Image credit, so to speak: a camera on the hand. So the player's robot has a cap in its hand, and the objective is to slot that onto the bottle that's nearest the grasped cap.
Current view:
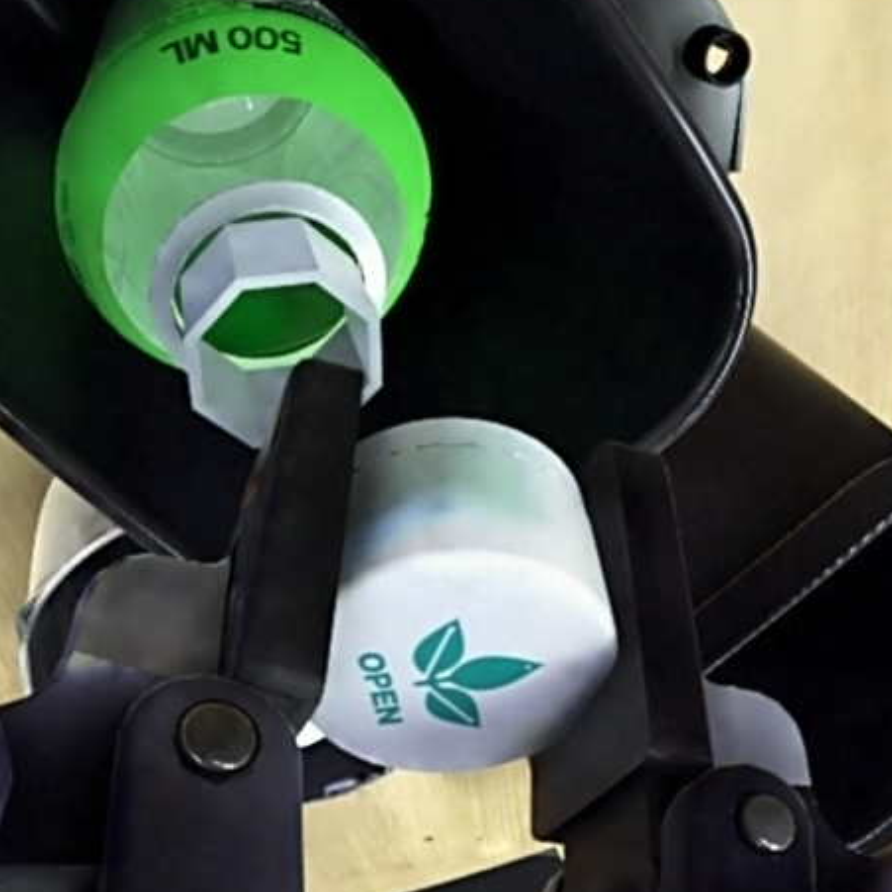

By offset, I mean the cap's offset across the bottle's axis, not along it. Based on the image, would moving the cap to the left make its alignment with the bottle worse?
No
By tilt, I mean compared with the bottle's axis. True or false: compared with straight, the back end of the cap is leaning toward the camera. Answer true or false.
true
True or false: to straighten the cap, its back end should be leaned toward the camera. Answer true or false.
false
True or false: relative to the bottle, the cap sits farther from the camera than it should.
True
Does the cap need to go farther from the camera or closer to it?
Closer to the camera, by 13 mm.
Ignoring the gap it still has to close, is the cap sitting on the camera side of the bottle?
No
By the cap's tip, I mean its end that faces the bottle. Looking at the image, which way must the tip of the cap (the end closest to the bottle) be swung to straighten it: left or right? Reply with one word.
left
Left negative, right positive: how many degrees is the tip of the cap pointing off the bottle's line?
11°
